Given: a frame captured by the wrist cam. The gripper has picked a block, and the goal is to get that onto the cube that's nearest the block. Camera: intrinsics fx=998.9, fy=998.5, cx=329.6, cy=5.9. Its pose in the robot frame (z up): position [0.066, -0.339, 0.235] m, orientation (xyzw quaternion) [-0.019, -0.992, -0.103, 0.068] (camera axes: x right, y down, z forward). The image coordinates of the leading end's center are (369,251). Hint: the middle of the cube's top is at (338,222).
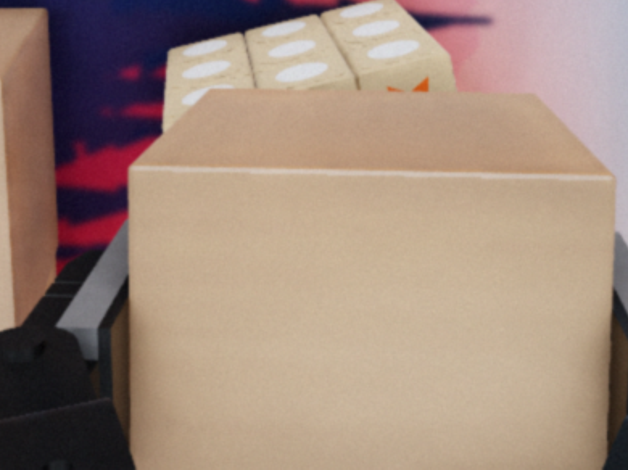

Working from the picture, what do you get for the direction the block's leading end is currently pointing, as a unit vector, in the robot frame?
[-0.18, 0.13, -0.97]
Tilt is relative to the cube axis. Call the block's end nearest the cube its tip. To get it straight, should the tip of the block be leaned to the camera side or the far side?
Lean it 11° to the camera side.
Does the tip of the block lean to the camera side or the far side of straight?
It leans to the far side, by 11°.
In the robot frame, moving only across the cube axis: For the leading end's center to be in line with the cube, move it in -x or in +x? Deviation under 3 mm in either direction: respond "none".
+x
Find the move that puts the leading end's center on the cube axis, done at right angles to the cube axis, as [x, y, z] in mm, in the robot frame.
[4.2, -1.2, 0.0]
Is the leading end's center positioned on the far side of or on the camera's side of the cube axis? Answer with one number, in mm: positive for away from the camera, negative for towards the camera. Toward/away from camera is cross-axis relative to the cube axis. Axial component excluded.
2.5
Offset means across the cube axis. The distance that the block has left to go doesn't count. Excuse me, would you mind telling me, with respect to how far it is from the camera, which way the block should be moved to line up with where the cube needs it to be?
Nearer the camera
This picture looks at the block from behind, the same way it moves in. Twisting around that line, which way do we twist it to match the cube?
Counterclockwise.
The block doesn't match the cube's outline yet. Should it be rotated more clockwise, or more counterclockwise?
It should be rotated more counterclockwise.
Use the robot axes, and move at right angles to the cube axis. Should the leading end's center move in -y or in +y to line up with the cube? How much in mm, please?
1.2 mm -y
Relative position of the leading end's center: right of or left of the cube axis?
Right
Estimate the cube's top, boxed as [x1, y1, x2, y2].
[158, 51, 501, 386]
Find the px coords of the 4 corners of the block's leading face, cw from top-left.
(207,87), (537,92), (529,413), (207,403)
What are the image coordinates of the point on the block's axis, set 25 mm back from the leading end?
(368,301)
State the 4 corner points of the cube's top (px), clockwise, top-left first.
(158,124), (450,51), (501,310), (230,386)
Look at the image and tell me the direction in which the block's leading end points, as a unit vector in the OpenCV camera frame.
[0.05, -0.08, 1.00]
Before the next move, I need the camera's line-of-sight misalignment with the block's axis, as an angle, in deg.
18
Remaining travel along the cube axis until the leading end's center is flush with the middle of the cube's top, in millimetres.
10.8 mm
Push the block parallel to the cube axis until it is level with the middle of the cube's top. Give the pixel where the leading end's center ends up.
(359,226)
